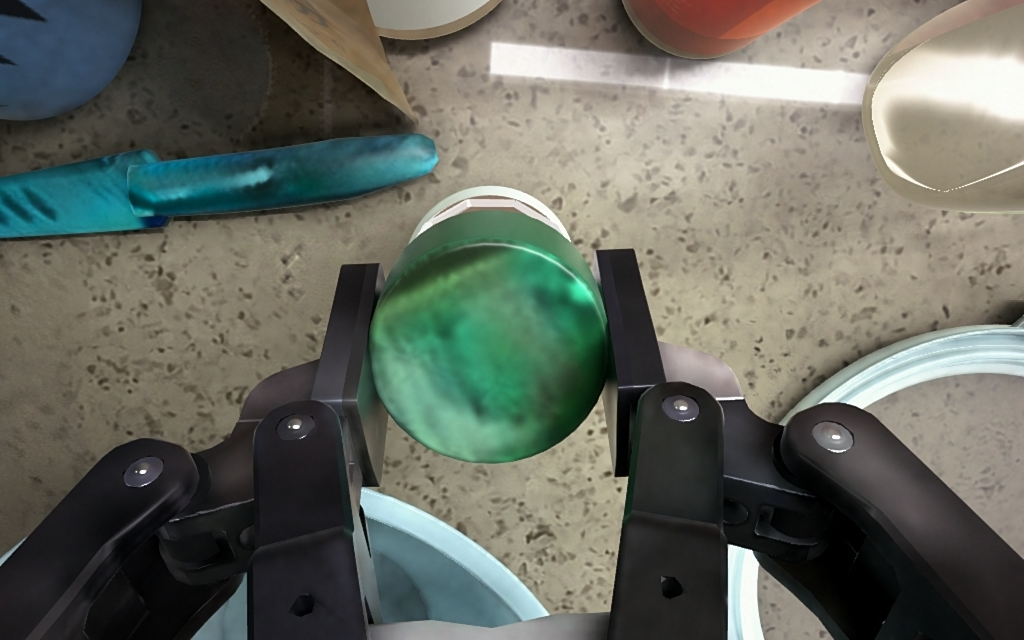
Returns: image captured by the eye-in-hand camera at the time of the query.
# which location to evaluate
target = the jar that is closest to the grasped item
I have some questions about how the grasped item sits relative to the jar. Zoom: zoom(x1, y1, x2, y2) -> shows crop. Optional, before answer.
zoom(310, 140, 670, 500)
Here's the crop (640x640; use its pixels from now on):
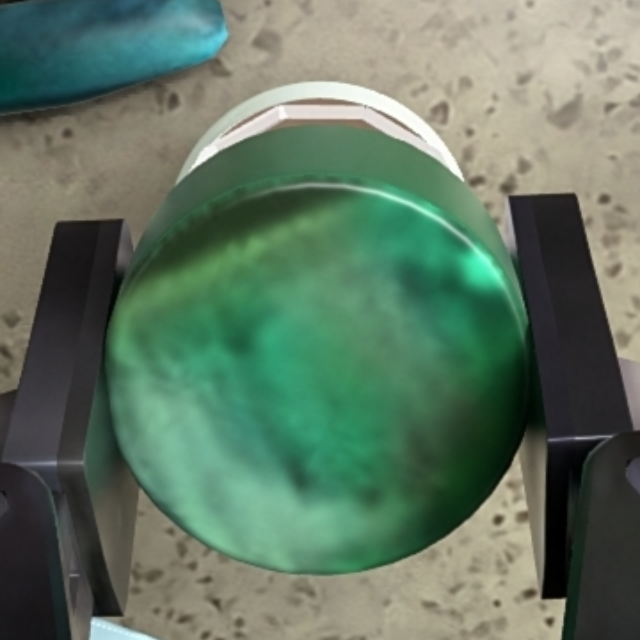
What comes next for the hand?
Tilt the grasped item's rear end 13.6° up in the image, pivoting on its leading end. Move the grasped item 4.7 mm up in the image. Then push it straight on.
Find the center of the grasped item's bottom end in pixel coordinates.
[322, 318]
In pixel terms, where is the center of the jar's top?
[321, 266]
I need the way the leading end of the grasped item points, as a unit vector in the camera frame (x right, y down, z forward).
[-0.01, -0.38, 0.93]
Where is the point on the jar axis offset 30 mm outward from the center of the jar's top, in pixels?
[319, 303]
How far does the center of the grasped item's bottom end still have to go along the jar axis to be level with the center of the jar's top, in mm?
Hard to tell when looking along the axis: about 3 to 19 mm. A look from the side would settle it.
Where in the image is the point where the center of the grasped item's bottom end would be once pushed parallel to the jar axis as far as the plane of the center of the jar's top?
[322, 309]
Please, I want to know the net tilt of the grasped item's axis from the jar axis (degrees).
13.6
